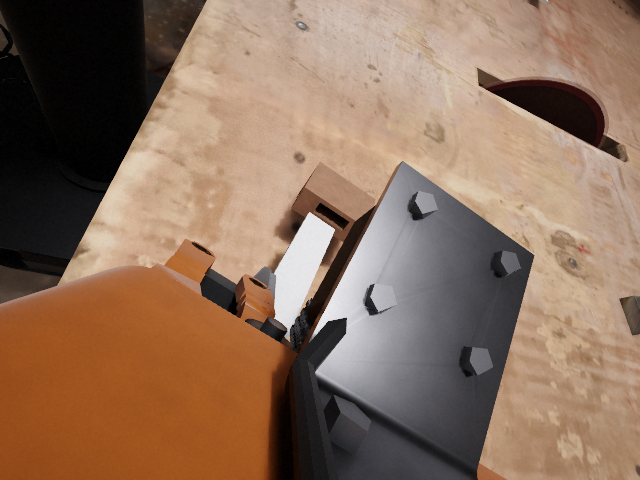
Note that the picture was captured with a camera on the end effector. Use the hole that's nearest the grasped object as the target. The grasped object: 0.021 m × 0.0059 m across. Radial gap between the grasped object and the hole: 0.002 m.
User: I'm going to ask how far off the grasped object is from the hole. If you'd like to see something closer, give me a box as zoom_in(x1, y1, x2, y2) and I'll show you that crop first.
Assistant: zoom_in(220, 170, 390, 340)
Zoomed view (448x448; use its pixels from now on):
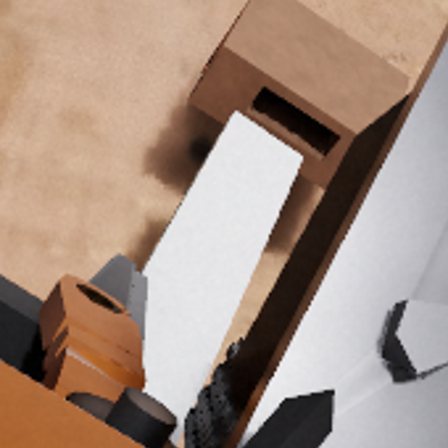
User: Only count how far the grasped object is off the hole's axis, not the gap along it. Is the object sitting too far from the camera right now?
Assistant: No
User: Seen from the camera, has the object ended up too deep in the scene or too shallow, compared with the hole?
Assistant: Too shallow
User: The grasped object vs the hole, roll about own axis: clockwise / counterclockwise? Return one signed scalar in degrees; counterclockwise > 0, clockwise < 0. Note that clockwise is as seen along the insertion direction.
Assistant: -0.5
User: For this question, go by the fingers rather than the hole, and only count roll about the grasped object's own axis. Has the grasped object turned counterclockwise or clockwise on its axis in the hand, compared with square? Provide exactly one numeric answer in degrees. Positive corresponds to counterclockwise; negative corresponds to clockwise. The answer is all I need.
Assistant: -0.3
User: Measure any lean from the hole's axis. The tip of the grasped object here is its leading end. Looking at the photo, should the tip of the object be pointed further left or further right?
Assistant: It should be pointed further left.
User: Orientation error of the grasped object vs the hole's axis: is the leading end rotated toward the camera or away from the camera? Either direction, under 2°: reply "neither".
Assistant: toward
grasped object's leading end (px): (263, 141)
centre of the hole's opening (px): (293, 124)
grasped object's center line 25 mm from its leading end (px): (234, 199)
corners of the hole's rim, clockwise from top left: (263, 85), (341, 137), (321, 161), (245, 111)
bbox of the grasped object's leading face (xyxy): [224, 110, 303, 170]
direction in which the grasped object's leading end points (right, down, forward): [0.28, -0.59, 0.76]
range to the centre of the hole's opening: 25.8 cm
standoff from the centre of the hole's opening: 16 mm
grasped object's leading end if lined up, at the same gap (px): (280, 154)
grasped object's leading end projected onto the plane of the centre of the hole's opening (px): (277, 111)
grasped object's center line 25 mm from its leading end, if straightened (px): (239, 196)
